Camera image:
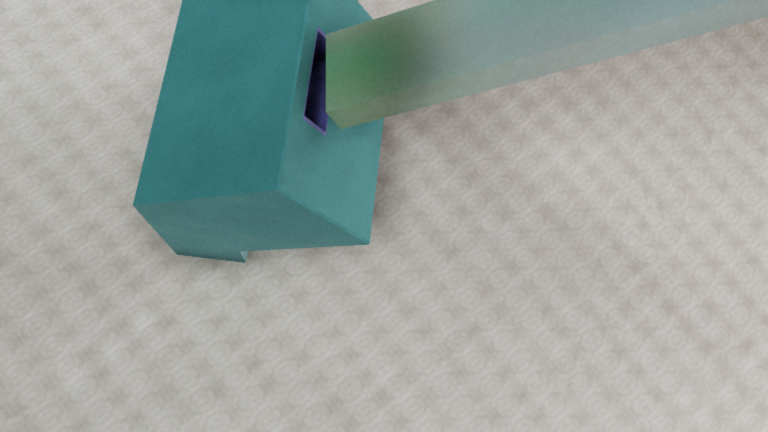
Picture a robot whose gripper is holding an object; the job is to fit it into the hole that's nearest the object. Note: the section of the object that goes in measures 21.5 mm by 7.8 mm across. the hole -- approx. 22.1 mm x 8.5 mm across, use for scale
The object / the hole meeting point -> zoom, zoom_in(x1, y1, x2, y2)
zoom_in(140, 0, 560, 420)
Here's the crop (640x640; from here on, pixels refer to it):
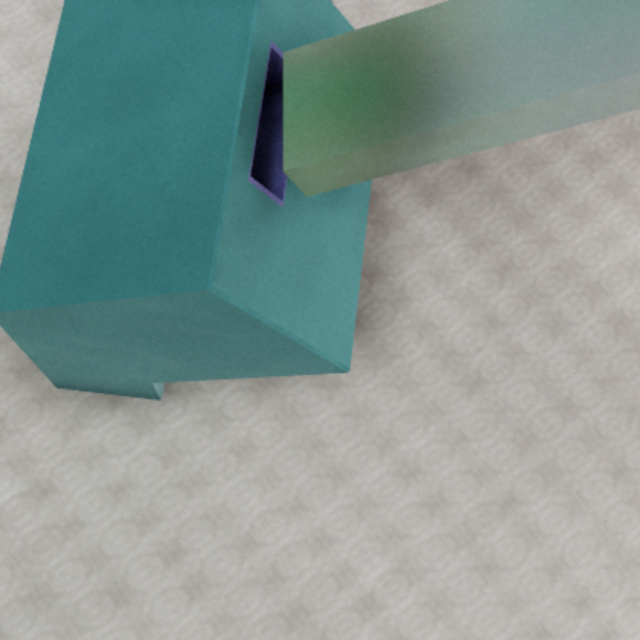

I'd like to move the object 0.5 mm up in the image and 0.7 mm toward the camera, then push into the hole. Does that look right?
Not yet. Swing the object's tail end 4° down in the image and 11° toward the camera, pivoting on its leading end. Then make that move, and push it straight in.

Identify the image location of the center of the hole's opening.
[276, 123]

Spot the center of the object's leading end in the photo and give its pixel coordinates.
[293, 124]

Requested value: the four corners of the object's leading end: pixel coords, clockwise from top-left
[281, 52], [303, 81], [306, 196], [283, 171]

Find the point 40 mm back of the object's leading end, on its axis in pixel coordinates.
[553, 48]

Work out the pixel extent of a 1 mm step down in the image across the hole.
6.7

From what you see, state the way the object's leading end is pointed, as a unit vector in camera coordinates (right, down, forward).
[-0.93, 0.19, 0.32]

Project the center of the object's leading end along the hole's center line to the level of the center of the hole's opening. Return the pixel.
[279, 127]
